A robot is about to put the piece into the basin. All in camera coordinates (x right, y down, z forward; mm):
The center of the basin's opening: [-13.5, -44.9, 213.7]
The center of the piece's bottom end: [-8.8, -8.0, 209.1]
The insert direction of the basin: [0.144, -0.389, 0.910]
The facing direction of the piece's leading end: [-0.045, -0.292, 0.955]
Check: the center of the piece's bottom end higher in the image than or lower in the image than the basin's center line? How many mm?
32.1 mm lower
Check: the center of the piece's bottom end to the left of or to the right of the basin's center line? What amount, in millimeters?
7.3 mm right
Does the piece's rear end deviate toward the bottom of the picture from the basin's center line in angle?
No
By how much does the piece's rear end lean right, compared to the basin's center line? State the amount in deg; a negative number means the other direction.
11
